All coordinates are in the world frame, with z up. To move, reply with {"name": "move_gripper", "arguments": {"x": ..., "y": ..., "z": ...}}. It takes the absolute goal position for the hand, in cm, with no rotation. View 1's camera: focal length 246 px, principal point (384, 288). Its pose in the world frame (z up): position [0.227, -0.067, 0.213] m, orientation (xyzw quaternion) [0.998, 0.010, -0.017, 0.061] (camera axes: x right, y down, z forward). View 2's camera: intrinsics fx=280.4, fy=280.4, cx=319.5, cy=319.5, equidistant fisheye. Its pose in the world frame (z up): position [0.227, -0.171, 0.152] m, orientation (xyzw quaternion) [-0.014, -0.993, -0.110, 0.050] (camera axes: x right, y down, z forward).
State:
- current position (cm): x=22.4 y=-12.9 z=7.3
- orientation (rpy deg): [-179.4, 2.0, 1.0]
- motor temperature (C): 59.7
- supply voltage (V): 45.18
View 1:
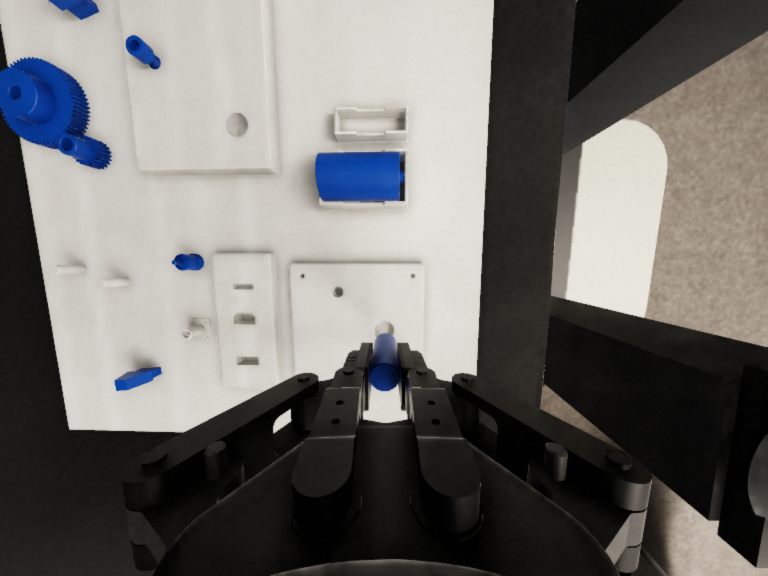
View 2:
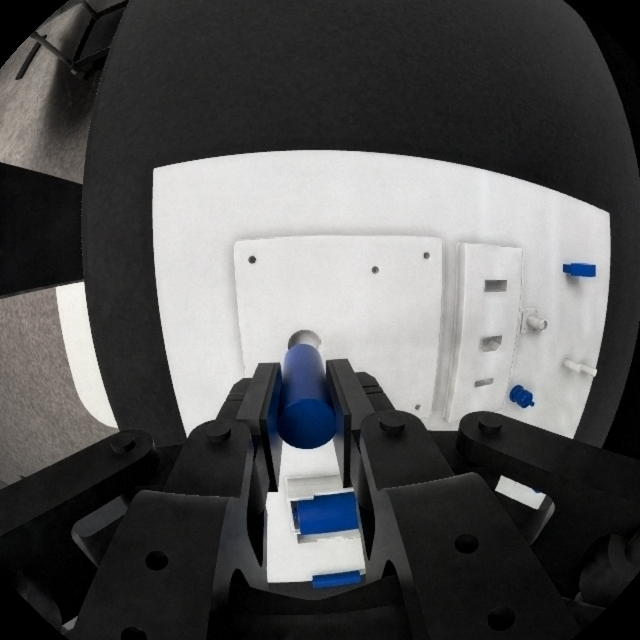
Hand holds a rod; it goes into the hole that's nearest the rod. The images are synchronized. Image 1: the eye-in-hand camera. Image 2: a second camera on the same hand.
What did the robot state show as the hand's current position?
x=22.4 y=-12.9 z=7.3
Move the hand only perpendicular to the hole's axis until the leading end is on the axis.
{"name": "move_gripper", "arguments": {"x": 22.2, "y": -12.7, "z": 7.3}}
